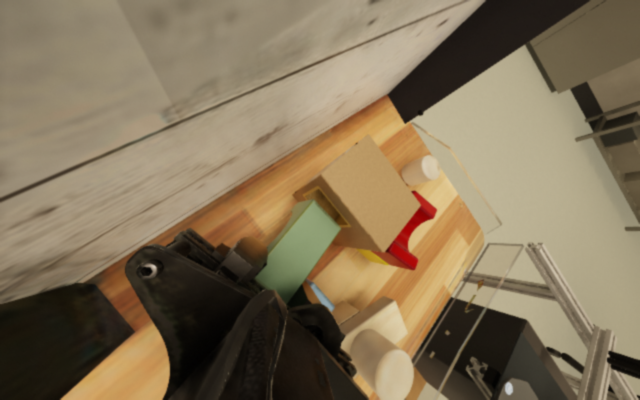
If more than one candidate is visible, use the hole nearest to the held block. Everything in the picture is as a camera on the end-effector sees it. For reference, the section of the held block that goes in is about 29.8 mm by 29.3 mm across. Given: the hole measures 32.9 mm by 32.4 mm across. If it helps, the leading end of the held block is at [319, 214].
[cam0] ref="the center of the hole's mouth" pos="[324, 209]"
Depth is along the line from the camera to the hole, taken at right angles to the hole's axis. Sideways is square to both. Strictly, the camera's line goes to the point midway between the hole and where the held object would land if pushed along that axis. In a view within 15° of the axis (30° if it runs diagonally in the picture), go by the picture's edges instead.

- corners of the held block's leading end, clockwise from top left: [298, 201], [314, 198], [342, 227], [323, 226]
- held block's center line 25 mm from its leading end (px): [297, 240]
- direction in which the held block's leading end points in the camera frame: [0.59, -0.71, 0.38]
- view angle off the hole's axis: 69 deg
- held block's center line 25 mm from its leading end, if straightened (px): [294, 237]
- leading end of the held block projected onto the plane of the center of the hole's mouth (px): [325, 208]

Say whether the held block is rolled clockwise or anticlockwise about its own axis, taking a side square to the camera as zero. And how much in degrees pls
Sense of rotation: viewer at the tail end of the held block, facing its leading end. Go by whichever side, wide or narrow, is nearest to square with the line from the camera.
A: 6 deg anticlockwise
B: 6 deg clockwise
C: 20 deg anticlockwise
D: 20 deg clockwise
D

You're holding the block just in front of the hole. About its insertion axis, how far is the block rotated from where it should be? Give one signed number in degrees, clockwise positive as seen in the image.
+6°

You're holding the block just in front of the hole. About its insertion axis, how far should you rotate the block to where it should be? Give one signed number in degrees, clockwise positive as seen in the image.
-6°

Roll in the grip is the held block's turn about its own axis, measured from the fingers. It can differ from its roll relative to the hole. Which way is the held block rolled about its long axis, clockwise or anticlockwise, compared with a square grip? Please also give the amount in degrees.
clockwise, 6 deg

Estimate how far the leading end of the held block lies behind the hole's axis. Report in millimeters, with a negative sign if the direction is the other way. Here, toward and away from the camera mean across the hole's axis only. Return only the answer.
-3

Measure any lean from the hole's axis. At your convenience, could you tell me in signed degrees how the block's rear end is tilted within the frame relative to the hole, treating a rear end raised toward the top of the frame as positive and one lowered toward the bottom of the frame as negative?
-7°

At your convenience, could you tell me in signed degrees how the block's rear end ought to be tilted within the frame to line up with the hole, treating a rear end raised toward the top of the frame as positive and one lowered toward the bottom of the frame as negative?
+7°
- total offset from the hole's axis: 3 mm
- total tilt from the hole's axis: 7 deg
